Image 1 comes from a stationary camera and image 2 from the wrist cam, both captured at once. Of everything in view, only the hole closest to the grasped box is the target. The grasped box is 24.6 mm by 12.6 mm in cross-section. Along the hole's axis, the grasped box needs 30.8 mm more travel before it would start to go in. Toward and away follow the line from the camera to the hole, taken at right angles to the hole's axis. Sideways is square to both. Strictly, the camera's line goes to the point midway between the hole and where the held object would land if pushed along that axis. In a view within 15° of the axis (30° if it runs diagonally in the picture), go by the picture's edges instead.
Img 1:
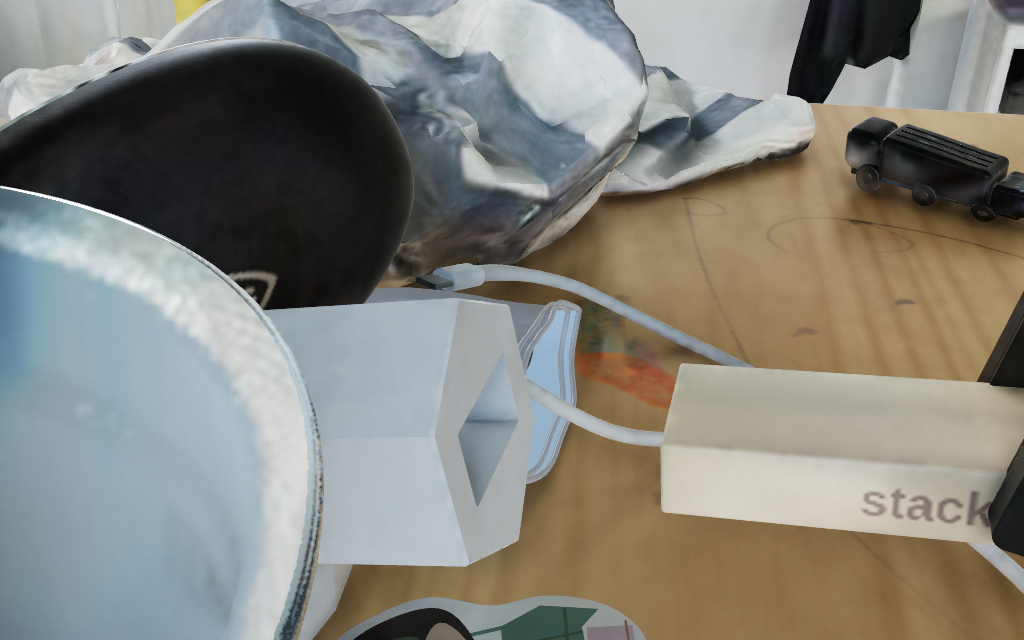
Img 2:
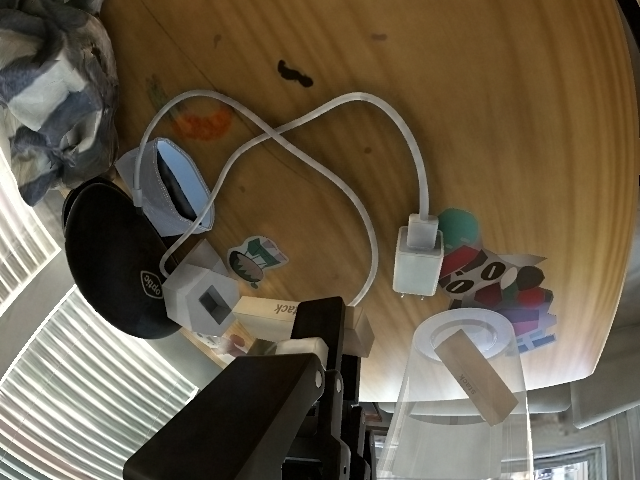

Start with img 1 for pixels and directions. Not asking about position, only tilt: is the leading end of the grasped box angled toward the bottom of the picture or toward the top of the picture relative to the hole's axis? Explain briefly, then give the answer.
Leading end at (670, 434)
30 mm back along its center line: (868, 450)
If it were straight, that would be at (868, 430)
The difference has a component of 20.1 px toward the bottom of the picture
At about 6.67 px/mm, that's 20.1 / 6.67 = 3.0 mm
Its tail end leans asin(3.0 / 30) = 6° that way, so its leading end points toward the top of the picture
Final answer: up
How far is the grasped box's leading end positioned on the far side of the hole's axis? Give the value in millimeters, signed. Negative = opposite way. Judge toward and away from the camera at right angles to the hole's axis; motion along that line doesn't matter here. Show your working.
Img 1: leading end at (670, 434), hole at (490, 426)
Img 2: leading end at (247, 316), hole at (215, 305)
Let g be the gap along the axis, d the offset away from img 1's camera, and s the offset downward in img 1
s ≈ 1.9 mm
In img 1 it looks 28.5 mm out along the axis: 0.94 g + 0.35 d = 28.5
In img 2 it looks -0.3 mm across the axis (down is positive): -0.85 d - 0.52 s = -0.3
Solving: g = 30.6 mm, d = -0.8 mm
Final answer: -0.8
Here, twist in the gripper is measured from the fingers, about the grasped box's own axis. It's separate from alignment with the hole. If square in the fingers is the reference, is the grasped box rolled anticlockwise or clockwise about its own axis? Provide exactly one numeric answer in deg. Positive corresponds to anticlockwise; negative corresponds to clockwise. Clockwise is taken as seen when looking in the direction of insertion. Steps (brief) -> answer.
Across its leading end, its midline runs from (670, 400) to (670, 467)
Square in the fingers, that would run from (670, 401) to (670, 466)
So it's rolled about 1° clockwise
Final answer: -1
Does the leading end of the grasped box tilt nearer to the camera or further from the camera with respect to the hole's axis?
nearer
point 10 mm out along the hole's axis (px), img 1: (547, 425)
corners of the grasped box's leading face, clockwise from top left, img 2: (242, 295), (261, 321), (251, 337), (230, 311)
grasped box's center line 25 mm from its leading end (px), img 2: (279, 322)
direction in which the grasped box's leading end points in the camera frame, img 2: [-0.86, 0.04, 0.52]
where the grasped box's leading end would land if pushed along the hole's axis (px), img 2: (218, 305)
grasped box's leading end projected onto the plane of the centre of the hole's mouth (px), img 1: (489, 437)
